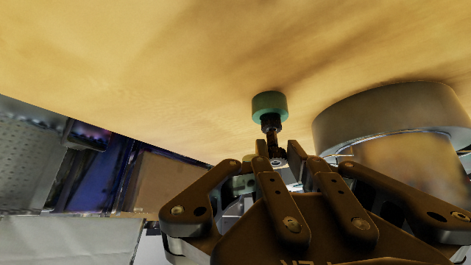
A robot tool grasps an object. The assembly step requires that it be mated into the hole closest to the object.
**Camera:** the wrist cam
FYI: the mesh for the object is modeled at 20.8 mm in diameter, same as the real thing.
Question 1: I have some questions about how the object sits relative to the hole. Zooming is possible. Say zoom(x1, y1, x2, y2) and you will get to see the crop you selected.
zoom(240, 100, 340, 200)
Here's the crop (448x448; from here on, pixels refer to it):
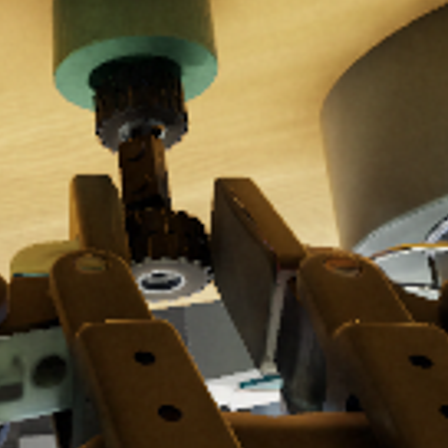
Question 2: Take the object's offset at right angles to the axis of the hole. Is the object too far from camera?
Yes
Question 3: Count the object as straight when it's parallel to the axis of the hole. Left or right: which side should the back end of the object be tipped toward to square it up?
Left
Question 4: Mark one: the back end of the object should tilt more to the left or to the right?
left
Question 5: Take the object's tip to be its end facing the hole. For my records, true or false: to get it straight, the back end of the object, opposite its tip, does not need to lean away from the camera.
False
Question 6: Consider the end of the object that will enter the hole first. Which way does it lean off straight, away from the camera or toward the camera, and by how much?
Away from the camera, 11°
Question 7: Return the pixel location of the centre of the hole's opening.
[134, 78]
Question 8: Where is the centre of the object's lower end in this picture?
[137, 93]
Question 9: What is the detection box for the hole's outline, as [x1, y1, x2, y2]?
[87, 54, 183, 100]
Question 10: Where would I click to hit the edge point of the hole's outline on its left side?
[87, 82]
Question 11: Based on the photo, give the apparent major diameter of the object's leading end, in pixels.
90 px
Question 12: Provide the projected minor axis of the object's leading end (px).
56 px
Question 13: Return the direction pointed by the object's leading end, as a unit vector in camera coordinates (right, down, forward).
[0.02, -0.81, 0.59]
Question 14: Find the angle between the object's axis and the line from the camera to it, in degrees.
51°
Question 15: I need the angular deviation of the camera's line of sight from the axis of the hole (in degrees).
61°
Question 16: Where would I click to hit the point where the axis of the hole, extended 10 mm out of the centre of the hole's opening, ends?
[137, 117]
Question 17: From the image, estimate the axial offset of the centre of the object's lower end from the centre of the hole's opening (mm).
2.4 mm
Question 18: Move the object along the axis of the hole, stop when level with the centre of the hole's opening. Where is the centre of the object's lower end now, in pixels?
[137, 84]
